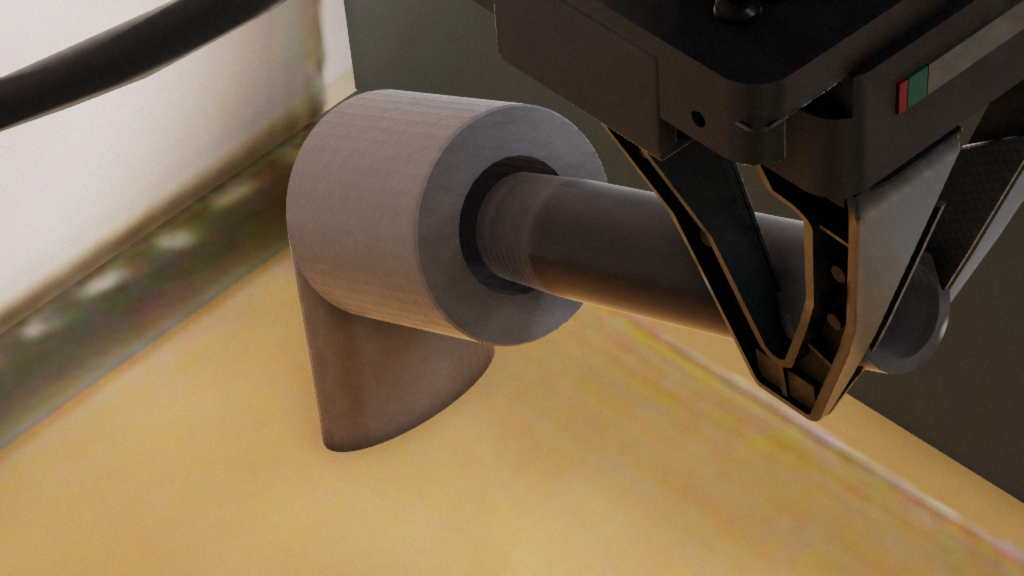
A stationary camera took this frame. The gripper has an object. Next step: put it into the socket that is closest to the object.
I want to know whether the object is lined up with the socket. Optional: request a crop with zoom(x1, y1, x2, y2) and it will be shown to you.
zoom(430, 0, 850, 420)
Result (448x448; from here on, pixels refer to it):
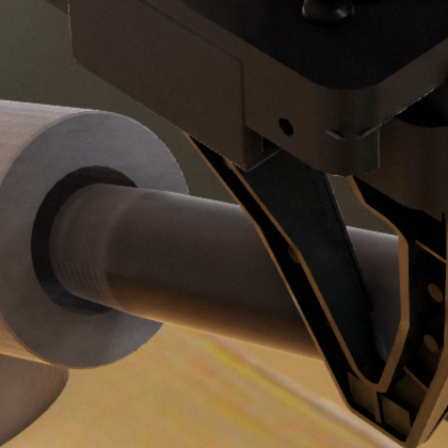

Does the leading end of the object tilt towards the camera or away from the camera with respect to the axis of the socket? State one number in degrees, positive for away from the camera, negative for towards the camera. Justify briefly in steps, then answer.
Leading end at [96, 241]
50 mm back along its center line: [290, 284]
If it were straight, that would be at [287, 273]
The difference has a component of 5.4 px away from the camera
At about 5.02 px/mm, that's 5.4 / 5.02 = 1.1 mm
Its back end leans asin(1.1 / 50) = 1° that way, so its leading end points towards the camera
Final answer: -1

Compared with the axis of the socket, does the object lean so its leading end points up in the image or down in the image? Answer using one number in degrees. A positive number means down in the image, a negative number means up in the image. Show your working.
Leading end at [96, 241]
50 mm back along its center line: [290, 284]
If it were straight, that would be at [287, 273]
The difference has a component of 10.7 px down in the image
At about 6.54 px/mm, that's 10.7 / 6.54 = 1.6 mm
Its back end leans asin(1.6 / 50) = 2° that way, so its leading end points up in the image
Final answer: -2
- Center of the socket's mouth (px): [92, 240]
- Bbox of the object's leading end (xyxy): [48, 183, 142, 299]
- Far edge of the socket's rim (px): [152, 250]
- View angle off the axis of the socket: 36 deg
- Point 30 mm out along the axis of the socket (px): [203, 259]

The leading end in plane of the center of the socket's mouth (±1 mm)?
Yes
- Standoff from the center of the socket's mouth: 0.8 mm
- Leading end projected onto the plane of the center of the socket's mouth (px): [93, 240]
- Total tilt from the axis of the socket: 2 deg
